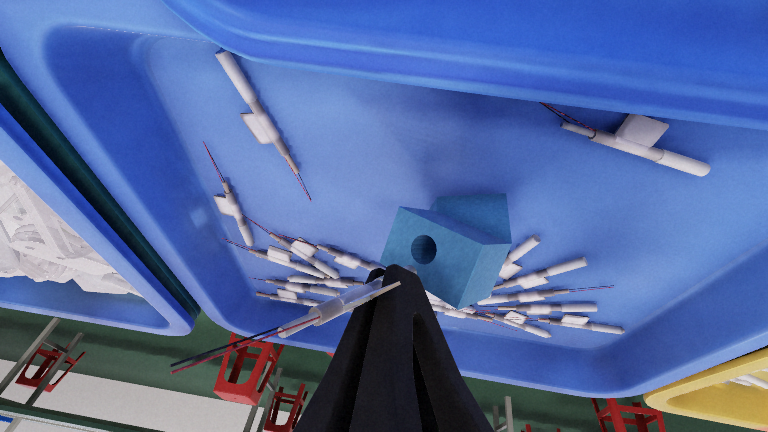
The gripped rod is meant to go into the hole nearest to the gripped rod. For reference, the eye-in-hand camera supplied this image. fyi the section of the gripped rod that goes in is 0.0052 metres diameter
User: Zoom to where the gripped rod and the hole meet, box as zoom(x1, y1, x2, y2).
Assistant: zoom(330, 200, 450, 320)
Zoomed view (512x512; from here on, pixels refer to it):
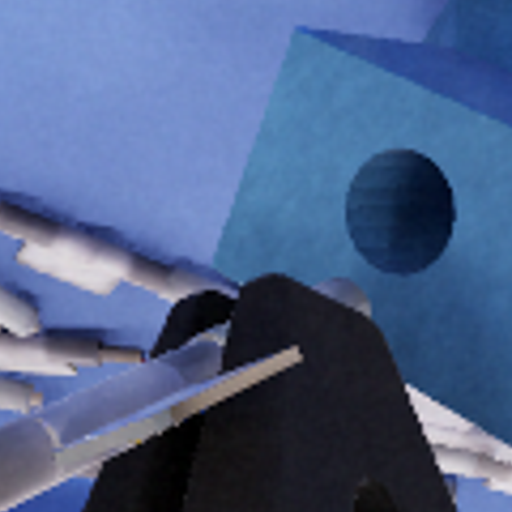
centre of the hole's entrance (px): [398, 211]
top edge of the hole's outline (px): [391, 148]
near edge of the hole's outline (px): [455, 204]
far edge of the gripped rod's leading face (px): [316, 310]
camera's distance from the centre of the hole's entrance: 12.9 cm
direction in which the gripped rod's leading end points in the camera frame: [0.53, -0.07, 0.85]
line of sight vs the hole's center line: 30 degrees
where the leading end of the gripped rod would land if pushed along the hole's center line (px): [398, 299]
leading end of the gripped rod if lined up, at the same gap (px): [344, 214]

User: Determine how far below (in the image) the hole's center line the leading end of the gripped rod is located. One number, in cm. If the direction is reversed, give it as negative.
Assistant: 0.76

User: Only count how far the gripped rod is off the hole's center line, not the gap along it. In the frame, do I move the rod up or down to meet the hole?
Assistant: up

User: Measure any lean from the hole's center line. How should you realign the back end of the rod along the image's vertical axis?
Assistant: Tilt it up

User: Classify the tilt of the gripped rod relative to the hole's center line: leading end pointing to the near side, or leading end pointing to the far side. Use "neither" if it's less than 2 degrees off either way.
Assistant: far side
